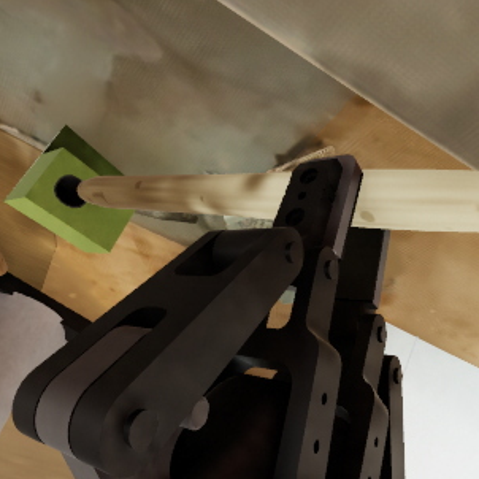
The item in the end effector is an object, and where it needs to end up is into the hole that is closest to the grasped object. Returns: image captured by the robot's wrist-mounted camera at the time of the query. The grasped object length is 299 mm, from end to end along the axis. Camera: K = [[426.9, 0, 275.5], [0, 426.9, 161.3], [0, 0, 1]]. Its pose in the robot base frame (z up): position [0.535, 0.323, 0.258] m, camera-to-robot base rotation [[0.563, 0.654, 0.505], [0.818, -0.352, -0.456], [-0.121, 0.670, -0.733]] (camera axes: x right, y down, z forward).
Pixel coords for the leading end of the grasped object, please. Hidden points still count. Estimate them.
[88, 191]
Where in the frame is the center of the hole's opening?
[72, 191]
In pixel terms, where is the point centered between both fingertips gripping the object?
[344, 204]
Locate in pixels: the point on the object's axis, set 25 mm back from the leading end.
[109, 191]
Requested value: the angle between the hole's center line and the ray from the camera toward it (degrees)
25 degrees
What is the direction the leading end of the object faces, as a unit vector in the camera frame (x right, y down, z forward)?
[-0.77, 0.03, 0.64]
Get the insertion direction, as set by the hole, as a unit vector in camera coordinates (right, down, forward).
[-0.76, 0.13, 0.64]
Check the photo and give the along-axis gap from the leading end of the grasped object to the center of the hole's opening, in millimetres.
37 mm
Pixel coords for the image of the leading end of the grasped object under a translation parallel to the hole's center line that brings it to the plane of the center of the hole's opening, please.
[63, 195]
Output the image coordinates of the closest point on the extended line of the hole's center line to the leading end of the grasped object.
[98, 186]
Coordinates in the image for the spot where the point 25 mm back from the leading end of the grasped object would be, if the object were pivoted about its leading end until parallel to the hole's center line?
[108, 187]
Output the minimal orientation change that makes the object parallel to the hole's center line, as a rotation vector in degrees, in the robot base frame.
[-4, -1, 4]
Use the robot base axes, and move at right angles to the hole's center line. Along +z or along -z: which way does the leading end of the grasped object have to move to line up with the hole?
-z
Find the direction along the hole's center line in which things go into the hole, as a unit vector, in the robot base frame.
[-0.02, -0.96, -0.29]
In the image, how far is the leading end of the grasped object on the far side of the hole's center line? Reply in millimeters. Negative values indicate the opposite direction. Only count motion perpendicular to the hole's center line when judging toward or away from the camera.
-7
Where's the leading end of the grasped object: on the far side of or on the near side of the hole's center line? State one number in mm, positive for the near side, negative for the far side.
7
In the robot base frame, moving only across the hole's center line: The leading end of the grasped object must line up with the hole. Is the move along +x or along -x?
+x
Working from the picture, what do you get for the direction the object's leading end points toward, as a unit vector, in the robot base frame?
[-0.09, -0.93, -0.35]
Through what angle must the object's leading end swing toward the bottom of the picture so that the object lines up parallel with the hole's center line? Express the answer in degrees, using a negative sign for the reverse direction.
5
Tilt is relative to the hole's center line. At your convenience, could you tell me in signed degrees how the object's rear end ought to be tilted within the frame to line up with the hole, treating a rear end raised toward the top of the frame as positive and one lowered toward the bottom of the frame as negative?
+5°
